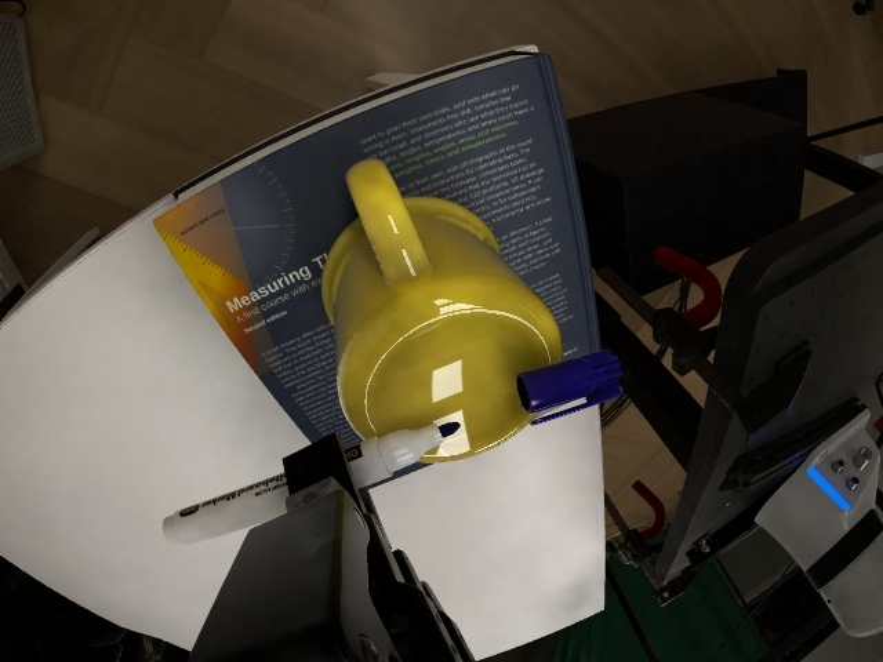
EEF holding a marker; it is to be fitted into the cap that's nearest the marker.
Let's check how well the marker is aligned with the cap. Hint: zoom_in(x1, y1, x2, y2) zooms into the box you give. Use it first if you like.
zoom_in(390, 300, 580, 490)
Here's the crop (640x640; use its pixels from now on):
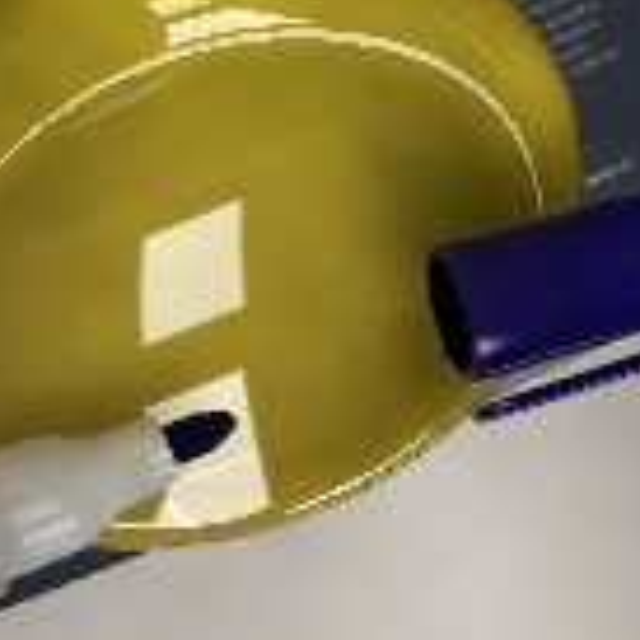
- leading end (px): (236, 418)
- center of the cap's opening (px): (449, 314)
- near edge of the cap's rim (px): (465, 309)
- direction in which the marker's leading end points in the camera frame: [0.92, -0.38, 0.10]
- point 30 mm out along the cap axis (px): (178, 385)

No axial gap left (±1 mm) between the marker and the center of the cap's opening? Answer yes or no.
no
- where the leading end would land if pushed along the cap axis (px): (469, 355)
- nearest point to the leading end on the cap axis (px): (221, 374)

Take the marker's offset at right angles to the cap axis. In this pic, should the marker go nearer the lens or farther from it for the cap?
Farther

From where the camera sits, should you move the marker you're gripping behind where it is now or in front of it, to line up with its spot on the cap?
Behind

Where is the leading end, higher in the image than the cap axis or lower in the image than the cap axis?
lower

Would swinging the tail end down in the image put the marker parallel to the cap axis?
no

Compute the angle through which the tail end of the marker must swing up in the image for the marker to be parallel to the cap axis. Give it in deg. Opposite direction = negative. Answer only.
9.1
